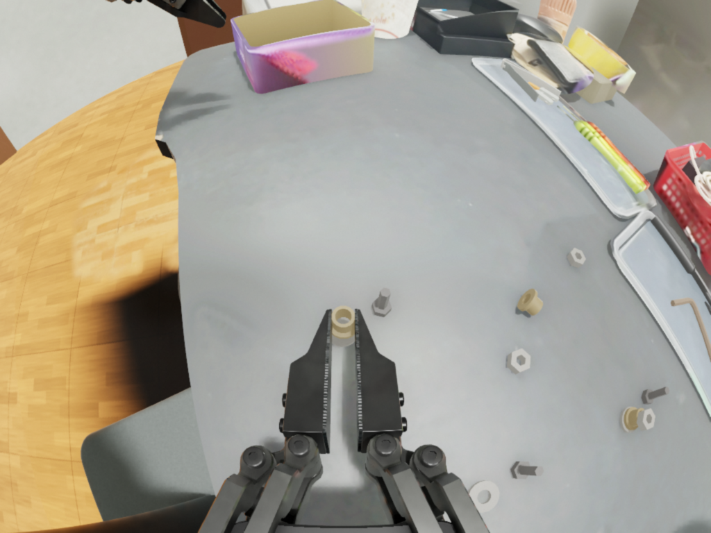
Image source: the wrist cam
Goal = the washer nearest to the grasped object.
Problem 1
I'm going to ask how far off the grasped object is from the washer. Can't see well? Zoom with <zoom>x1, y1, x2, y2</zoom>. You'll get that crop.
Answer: <zoom>290, 280, 390, 380</zoom>
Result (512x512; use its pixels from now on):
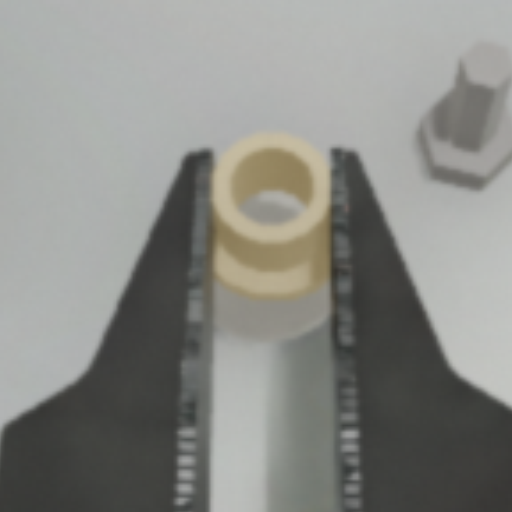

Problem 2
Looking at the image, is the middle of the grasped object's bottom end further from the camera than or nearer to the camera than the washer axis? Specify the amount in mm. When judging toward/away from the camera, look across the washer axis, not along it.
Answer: nearer, 2.2 mm

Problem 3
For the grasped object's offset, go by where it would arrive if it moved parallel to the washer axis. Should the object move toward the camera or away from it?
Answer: away
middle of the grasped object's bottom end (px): (272, 227)
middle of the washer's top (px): (266, 256)
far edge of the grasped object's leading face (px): (272, 154)
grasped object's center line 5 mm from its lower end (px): (272, 205)
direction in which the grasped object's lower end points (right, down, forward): [-0.03, 0.53, 0.85]
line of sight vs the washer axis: 19 degrees
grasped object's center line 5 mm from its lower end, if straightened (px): (272, 206)
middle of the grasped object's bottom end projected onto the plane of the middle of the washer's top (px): (272, 278)
